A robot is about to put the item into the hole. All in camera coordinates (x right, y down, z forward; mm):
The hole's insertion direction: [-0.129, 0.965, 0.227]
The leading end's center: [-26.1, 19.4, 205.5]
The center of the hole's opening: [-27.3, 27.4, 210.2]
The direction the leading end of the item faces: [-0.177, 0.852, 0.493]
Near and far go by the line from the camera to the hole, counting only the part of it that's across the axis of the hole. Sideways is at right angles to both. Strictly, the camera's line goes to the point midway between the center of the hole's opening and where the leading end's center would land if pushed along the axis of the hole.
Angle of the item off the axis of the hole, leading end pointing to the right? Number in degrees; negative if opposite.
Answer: -2
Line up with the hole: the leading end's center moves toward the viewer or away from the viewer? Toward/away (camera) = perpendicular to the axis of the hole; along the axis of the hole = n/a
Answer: away
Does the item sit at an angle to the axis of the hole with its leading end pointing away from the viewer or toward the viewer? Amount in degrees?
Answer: away, 17°
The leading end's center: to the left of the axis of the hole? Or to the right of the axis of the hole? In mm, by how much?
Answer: left, 0.2 mm
